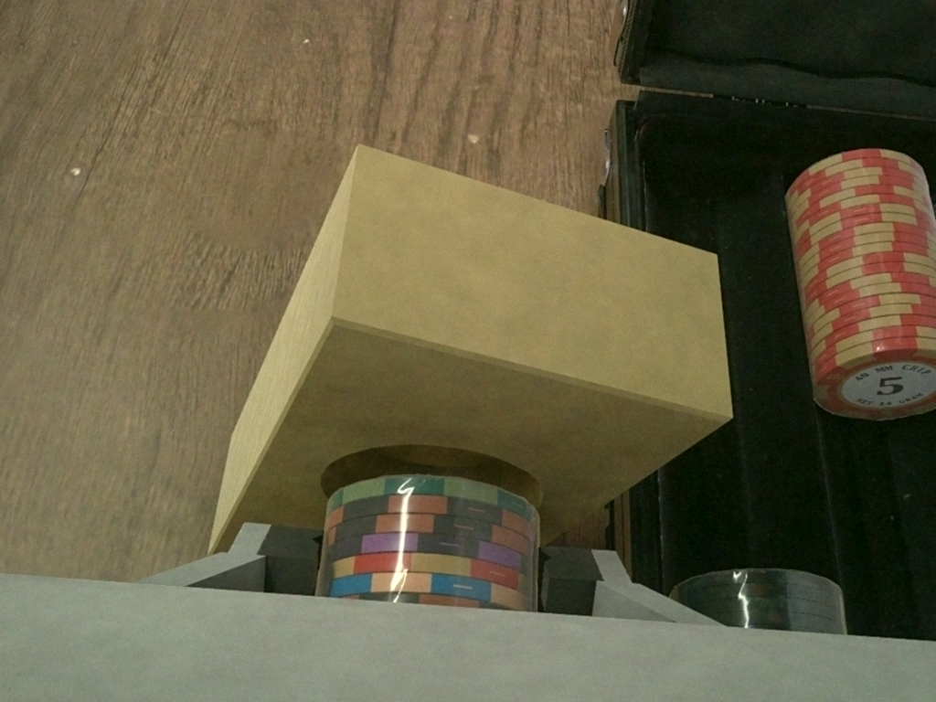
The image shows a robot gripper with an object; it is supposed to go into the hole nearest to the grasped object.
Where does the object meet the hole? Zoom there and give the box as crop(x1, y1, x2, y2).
crop(220, 252, 670, 702)
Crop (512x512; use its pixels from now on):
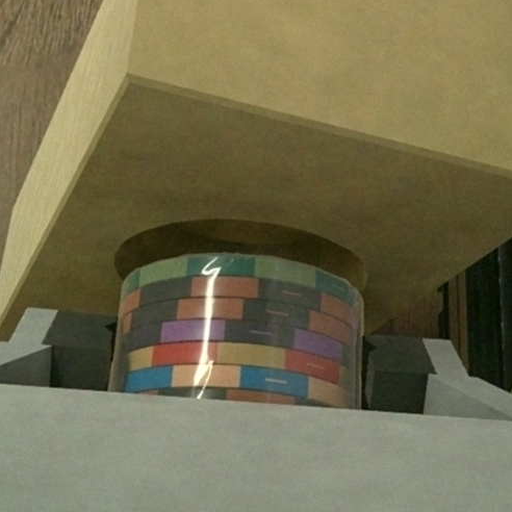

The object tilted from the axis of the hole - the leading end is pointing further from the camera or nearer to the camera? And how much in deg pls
Nearer, 2°

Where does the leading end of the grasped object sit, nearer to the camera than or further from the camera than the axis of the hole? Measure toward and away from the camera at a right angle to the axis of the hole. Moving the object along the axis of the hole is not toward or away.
Further
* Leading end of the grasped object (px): (243, 294)
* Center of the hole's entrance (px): (241, 274)
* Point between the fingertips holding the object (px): (236, 363)
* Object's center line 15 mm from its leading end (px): (236, 381)
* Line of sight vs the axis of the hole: 68°
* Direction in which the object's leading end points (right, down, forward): [0.06, -0.88, 0.48]
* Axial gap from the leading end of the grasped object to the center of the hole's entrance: 1.6 mm
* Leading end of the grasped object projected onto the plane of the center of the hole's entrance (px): (243, 285)
